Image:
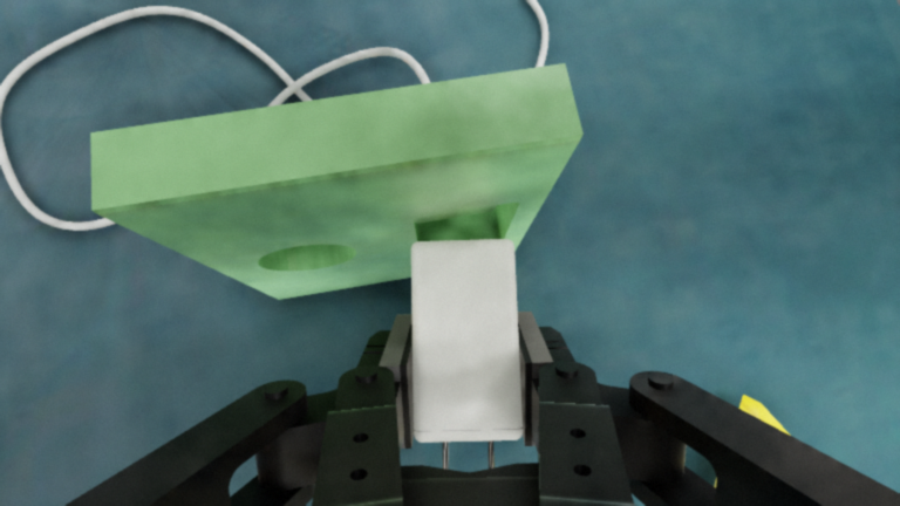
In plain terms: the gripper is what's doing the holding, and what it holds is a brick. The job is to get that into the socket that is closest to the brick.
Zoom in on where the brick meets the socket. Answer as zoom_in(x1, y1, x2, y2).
zoom_in(300, 116, 690, 506)
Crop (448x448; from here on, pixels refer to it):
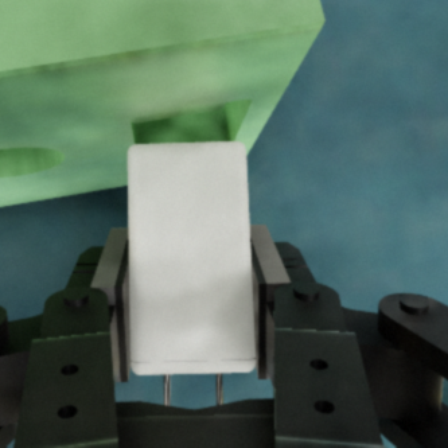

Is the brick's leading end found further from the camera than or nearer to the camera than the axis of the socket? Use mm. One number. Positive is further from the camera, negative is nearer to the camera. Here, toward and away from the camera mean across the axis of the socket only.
-1.9

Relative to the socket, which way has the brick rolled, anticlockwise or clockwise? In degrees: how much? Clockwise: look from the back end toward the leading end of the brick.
anticlockwise, 3°

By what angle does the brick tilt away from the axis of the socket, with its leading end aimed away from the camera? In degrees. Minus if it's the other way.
-4

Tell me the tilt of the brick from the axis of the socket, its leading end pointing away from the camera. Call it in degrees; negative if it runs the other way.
-4

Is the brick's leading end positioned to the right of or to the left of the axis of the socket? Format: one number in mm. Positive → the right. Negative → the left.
-1.5

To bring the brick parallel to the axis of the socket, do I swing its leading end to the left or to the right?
left

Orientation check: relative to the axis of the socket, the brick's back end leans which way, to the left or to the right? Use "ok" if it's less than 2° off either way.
left
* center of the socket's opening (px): [187, 134]
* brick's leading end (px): [186, 155]
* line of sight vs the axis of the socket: 75°
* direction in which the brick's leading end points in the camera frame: [-0.03, -0.99, 0.15]
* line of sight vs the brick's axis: 81°
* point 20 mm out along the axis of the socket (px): [201, 208]
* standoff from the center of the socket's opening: 6.0 mm
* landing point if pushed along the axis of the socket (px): [182, 133]
